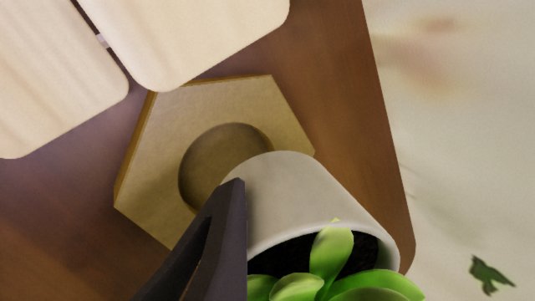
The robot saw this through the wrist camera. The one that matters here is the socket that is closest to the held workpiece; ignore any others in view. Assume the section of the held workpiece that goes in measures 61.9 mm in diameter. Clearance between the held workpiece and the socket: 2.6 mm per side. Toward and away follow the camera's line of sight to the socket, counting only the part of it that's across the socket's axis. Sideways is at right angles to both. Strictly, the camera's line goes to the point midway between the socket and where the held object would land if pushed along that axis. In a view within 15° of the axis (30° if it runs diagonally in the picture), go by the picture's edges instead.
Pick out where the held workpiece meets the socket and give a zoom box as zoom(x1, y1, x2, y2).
zoom(130, 31, 400, 301)
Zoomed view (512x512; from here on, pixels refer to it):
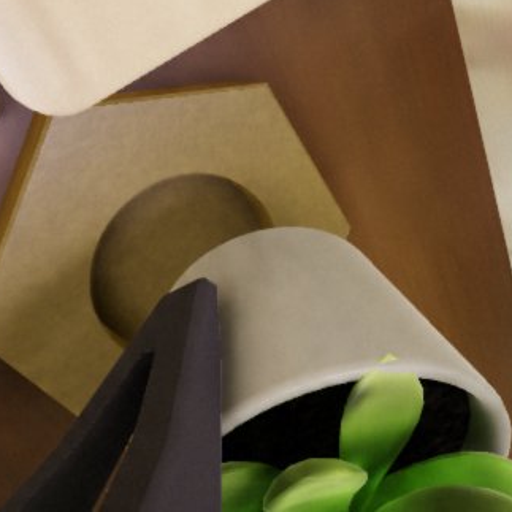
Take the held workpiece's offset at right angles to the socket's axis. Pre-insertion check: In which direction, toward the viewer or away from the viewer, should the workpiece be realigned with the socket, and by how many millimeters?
Toward the viewer, 2.3 mm
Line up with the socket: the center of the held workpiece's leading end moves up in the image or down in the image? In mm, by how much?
4.5 mm down
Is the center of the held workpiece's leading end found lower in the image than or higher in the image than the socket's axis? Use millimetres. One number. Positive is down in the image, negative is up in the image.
-4.5
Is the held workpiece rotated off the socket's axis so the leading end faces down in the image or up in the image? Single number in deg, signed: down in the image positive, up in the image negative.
-21
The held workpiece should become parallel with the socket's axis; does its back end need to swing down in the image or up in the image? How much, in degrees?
21° up
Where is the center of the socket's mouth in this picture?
[192, 271]
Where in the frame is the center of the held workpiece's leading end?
[271, 319]
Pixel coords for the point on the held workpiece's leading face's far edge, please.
[328, 369]
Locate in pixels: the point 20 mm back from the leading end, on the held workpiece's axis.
[291, 375]
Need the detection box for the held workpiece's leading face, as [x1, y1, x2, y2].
[159, 224, 374, 395]
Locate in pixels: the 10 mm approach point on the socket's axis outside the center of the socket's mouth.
[204, 282]
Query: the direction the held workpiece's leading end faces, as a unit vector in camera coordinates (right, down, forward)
[-0.22, -0.51, 0.83]
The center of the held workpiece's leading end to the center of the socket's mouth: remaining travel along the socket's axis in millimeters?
44.3 mm
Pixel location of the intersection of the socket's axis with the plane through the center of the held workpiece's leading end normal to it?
[255, 327]
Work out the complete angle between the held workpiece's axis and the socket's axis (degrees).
21
